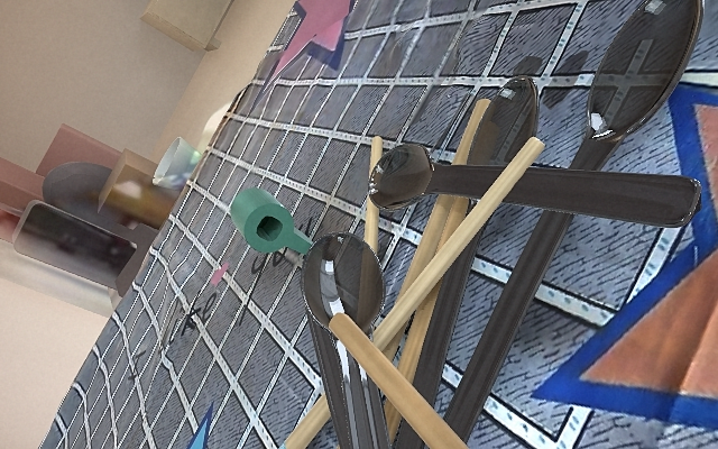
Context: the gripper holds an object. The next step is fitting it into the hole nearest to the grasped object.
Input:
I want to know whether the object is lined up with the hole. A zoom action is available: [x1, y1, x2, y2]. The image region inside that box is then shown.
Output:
[160, 190, 410, 440]
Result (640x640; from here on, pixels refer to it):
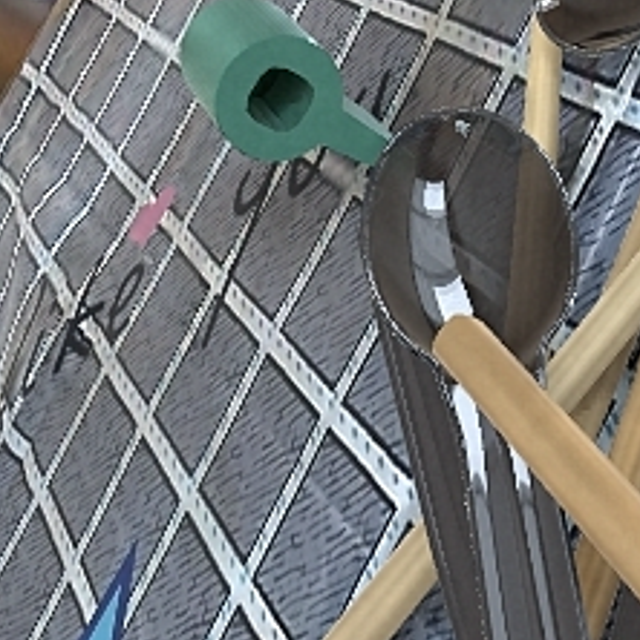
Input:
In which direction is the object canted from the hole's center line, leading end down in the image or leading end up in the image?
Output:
Up
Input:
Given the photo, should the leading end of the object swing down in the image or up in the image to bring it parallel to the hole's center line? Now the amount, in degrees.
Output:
Down, 4 degrees
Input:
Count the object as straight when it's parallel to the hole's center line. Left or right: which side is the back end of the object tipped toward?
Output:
Right
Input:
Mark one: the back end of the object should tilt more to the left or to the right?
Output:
left
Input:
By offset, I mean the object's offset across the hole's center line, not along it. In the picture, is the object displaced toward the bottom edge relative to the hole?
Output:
No
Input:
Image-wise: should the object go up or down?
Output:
Down
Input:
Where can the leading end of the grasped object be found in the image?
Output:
[456, 336]
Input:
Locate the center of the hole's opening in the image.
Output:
[280, 99]
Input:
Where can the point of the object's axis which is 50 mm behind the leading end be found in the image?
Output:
[633, 537]
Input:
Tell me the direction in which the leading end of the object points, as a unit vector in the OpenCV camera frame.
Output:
[-0.43, -0.33, 0.84]
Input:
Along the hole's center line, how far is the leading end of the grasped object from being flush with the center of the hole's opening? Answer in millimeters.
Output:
120.6 mm
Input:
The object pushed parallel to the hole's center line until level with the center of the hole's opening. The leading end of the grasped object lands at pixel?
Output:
[253, 93]
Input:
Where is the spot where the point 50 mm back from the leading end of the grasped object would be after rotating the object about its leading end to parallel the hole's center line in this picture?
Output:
[610, 520]
